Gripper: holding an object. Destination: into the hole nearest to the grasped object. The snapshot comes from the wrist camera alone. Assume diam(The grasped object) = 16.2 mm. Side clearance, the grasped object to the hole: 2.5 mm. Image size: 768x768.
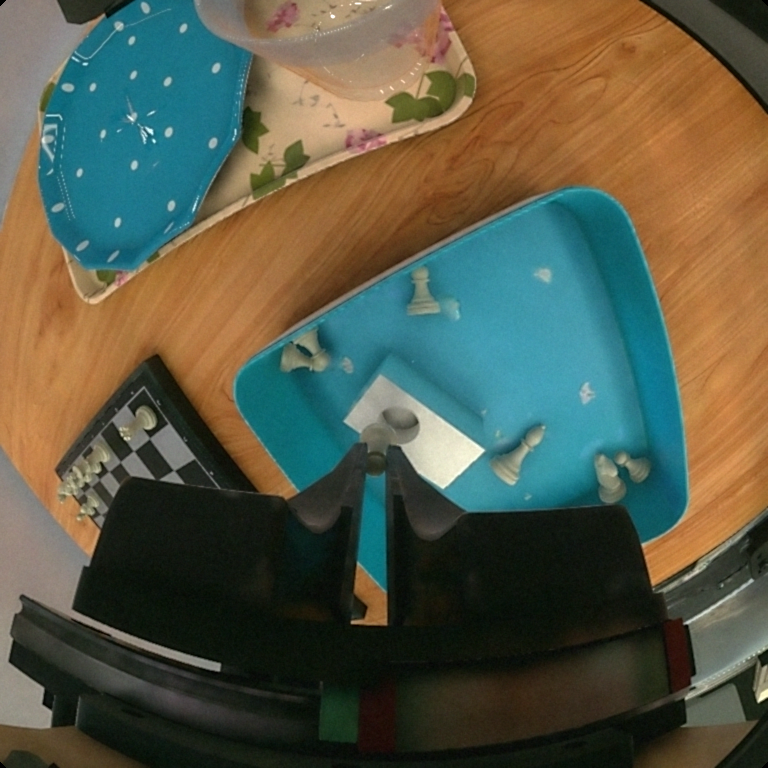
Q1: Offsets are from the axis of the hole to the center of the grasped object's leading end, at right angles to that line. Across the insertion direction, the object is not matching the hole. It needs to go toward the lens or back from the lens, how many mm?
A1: Back from the lens, 2 mm.

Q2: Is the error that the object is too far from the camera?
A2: No

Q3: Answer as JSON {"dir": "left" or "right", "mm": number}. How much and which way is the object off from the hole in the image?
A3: {"dir": "left", "mm": 7}

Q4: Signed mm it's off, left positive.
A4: 7 mm

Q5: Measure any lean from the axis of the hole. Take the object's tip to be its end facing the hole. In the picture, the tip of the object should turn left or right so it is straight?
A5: right

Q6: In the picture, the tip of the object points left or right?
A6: left

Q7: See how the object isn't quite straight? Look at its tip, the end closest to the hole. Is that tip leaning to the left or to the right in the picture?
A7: Left
